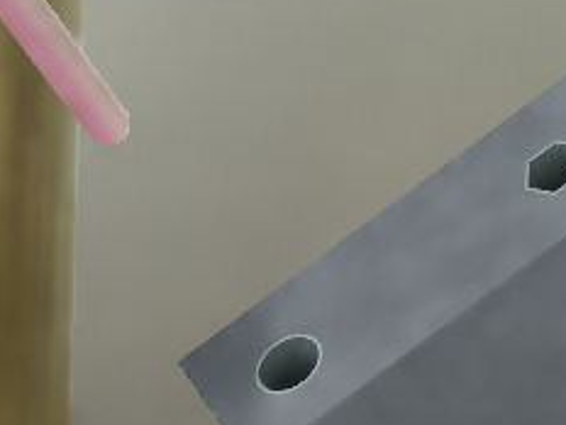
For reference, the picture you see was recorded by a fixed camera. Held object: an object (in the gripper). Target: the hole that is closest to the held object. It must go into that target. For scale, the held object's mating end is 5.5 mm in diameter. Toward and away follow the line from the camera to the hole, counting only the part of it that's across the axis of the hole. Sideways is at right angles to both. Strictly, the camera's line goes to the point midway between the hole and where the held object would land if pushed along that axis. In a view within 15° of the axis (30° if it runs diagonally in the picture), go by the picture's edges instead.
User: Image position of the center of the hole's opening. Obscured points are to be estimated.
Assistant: (288, 363)
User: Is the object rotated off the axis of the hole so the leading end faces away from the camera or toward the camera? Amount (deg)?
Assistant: Toward, 1 deg
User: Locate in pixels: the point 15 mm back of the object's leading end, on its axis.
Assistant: (54, 51)
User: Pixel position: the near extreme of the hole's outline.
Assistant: (302, 382)
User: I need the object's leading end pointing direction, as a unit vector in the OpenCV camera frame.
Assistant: [0.50, 0.63, 0.59]
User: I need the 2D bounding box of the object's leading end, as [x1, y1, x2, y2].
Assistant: [96, 117, 134, 151]
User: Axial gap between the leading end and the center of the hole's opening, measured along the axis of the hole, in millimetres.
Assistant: 42.3 mm
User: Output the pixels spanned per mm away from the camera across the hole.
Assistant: 5.4
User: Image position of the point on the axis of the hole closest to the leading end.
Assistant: (126, 147)
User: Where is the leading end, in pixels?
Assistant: (115, 134)
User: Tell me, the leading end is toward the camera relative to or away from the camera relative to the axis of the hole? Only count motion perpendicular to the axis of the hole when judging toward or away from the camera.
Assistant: Away
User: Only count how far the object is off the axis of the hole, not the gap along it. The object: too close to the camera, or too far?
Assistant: Too far
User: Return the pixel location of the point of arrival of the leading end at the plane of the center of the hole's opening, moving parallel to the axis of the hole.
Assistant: (277, 350)
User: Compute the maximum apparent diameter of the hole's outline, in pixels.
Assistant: 68 px
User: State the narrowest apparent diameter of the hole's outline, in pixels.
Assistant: 45 px
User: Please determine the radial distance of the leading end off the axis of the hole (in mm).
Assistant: 3.3 mm
